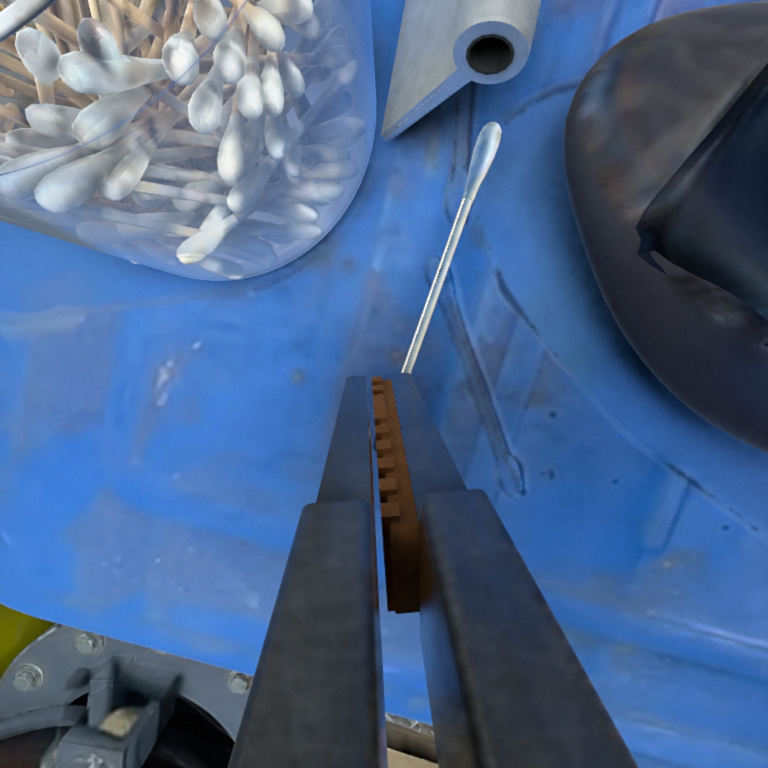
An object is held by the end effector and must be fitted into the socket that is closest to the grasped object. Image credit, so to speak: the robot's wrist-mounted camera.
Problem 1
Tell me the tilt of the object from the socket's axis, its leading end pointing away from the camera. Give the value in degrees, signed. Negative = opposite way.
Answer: 0

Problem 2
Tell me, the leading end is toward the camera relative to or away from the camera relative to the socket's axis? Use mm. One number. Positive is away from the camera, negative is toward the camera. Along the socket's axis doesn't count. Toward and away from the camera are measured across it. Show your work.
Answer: Leading end at [494, 124], socket at [489, 55]
Gap along the axis ≈ 5.9 mm
Pushed straight in, it lands at [501, 92]
Its miss has a component of 36.0 px away from the camera
Scale that way ≈ 4.34 px/mm
Offset = 36.0 / 4.34 = 8.3 mm
So: 8.3

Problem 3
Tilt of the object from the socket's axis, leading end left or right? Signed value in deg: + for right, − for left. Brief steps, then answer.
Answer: Leading end at [494, 124]
50 mm back along its center line: [409, 362]
If it were straight, that would be at [440, 371]
The difference has a component of 31.9 px left
At about 4.67 px/mm, that's 31.9 / 4.67 = 6.8 mm
Its tail end leans asin(6.8 / 50) = 8° that way, so its leading end points right
So: 8

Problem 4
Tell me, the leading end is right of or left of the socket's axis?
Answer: Right
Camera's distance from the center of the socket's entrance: 8.6 cm
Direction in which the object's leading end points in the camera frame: [0.32, -0.94, -0.13]
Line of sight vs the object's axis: 59°
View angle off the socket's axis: 52°
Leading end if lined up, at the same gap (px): [482, 91]
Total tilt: 8°
